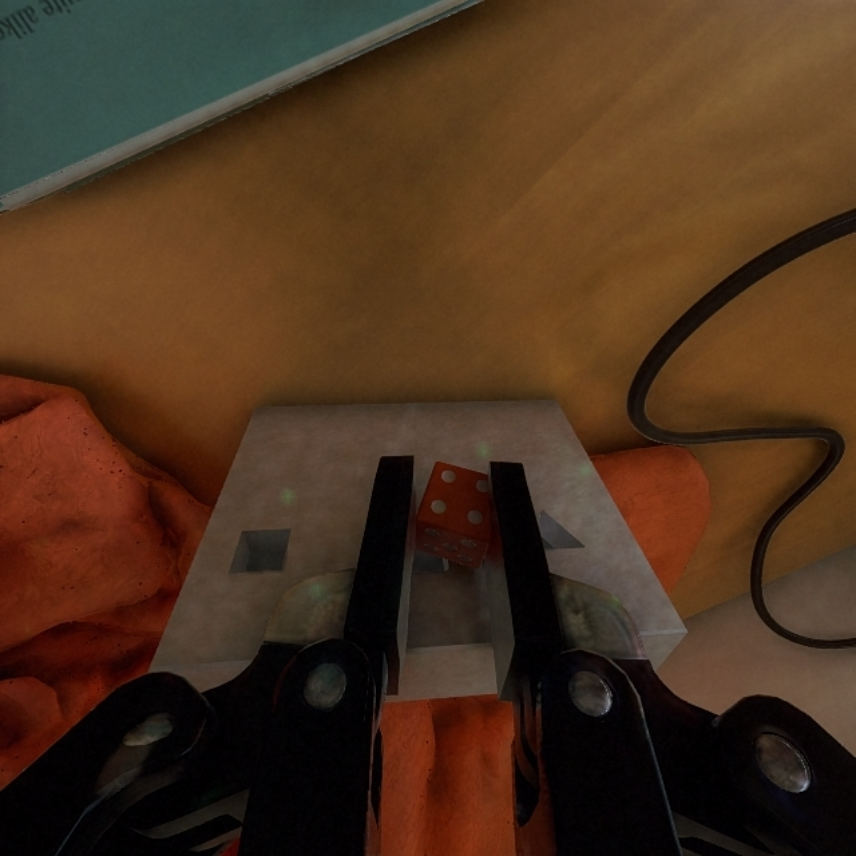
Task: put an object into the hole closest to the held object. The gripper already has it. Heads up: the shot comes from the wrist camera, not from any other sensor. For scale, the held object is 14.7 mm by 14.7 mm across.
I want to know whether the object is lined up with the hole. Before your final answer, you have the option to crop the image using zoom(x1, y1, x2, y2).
zoom(330, 400, 580, 650)
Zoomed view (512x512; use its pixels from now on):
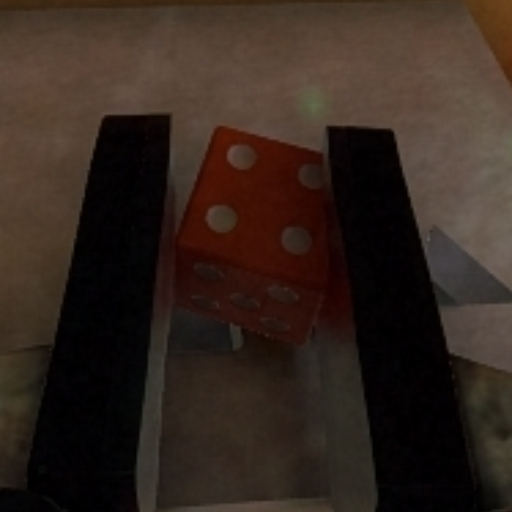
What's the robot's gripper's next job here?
Tilt the object's tail end 13.0° farther from the camera, pivoting on its leading end. Roll it 21.5° counterclockwise, as seen from its tail end. Shift the object 10.0 mm left and 0.8 mm farther from the camera. Then slide it straight in.
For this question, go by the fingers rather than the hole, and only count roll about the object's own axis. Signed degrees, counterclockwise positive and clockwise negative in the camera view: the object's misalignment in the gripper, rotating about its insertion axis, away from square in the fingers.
-15.4°
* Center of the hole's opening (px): [164, 291]
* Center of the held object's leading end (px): [255, 266]
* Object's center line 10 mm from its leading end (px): [263, 223]
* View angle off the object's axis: 25.8°
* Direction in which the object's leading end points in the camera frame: [-0.03, 0.63, 0.78]
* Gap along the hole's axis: 6.5 mm
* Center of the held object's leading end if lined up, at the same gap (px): [165, 254]
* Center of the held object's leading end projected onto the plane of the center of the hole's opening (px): [251, 303]
